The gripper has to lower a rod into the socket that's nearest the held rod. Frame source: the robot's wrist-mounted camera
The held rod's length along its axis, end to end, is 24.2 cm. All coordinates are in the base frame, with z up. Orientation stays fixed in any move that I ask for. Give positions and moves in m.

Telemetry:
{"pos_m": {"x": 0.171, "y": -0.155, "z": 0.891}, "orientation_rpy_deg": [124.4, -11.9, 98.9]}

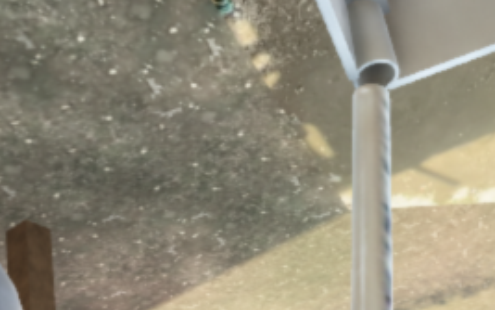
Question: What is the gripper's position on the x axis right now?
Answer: 0.171 m
